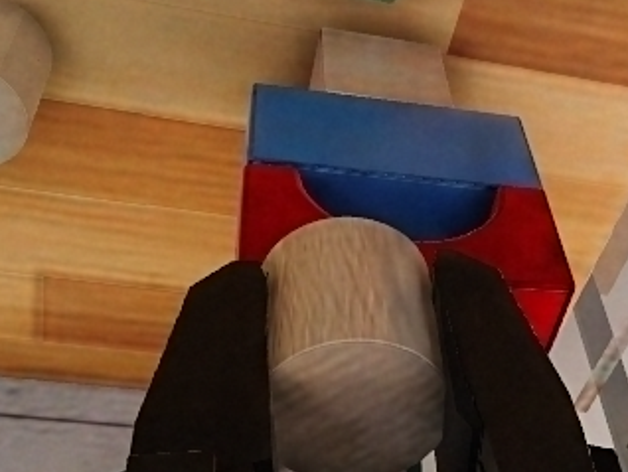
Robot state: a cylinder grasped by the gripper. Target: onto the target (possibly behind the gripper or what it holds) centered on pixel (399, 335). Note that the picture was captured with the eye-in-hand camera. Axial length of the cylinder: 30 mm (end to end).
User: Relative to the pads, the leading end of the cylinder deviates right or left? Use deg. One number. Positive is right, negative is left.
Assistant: 0

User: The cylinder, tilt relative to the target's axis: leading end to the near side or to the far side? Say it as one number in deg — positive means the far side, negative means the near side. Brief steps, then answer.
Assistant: Leading end at (343,286)
20 mm back along its center line: (350,370)
If it were straight, that would be at (349,379)
The difference has a component of 8.5 px to the near side
At about 4.47 px/mm, that's 8.5 / 4.47 = 1.9 mm
Its rear end leans asin(1.9 / 20) = 5° that way, so its leading end points to the far side
Answer: +5

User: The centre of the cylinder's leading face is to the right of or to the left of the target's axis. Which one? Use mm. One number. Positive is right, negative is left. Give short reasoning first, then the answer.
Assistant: Leading end at (343,286), target at (399,335)
Gap along the axis ≈ 6.5 mm
Pushed straight on, it lands at (342,259)
Its miss has a component of 49.6 px left
Scale that way ≈ 5.67 px/mm
Offset = 49.6 / 5.67 = 8.7 mm
Answer: -8.7

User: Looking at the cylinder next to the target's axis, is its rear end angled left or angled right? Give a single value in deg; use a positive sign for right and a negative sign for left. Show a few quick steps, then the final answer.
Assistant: Leading end at (343,286)
20 mm back along its center line: (350,370)
If it were straight, that would be at (349,379)
The difference has a component of 1.3 px right
At about 6.77 px/mm, that's 1.3 / 6.77 = 0.2 mm
Its rear end leans asin(0.2 / 20) = 1° that way, so its leading end points left
Answer: +1

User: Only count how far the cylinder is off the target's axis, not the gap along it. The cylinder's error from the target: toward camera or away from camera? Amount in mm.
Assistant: Toward camera, 20.1 mm.

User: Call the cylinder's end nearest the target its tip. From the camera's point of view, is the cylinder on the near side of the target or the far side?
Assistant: The near side.

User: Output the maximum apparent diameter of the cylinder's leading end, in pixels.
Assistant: 172

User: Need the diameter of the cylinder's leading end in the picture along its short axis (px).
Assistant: 134

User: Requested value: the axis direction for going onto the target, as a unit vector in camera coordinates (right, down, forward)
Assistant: [-0.07, -0.66, 0.75]

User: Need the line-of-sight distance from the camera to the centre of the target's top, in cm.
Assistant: 17.6 cm

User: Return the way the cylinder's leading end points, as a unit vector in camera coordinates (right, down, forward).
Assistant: [-0.08, -0.59, 0.81]

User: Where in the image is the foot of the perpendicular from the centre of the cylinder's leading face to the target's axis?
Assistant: (402,362)
